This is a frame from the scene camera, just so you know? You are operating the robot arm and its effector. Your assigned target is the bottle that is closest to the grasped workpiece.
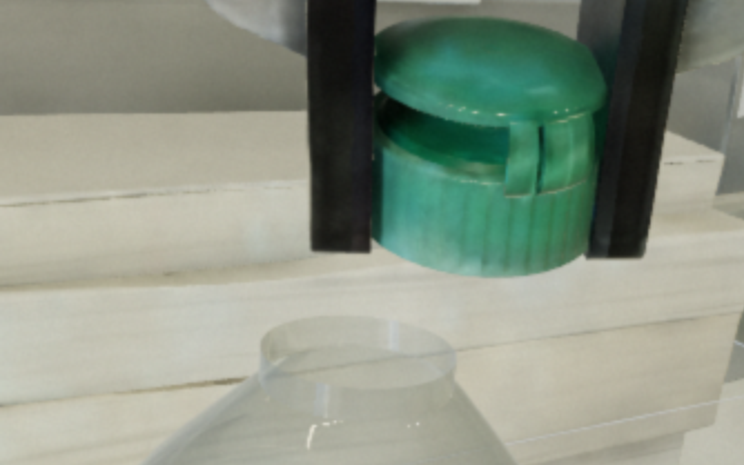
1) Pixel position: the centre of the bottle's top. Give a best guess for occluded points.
(358,381)
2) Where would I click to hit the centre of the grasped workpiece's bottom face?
(478,215)
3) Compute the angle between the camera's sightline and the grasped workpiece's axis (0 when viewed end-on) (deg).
61 degrees
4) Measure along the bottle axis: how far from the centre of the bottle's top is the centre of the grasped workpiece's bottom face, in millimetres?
20.2 mm
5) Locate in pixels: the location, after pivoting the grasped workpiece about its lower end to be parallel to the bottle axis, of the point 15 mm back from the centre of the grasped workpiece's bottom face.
(490,96)
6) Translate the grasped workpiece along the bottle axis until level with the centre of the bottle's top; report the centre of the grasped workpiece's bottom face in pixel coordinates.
(463,363)
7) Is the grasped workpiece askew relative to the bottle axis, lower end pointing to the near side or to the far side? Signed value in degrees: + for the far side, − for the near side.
+13
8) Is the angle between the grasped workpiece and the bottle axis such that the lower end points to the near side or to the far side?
Far side
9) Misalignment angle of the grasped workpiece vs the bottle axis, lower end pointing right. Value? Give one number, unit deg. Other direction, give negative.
+2
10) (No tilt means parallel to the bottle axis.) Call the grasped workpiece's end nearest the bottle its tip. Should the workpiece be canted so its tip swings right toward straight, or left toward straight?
Left
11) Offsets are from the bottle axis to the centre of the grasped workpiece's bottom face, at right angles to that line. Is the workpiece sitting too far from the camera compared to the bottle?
Yes
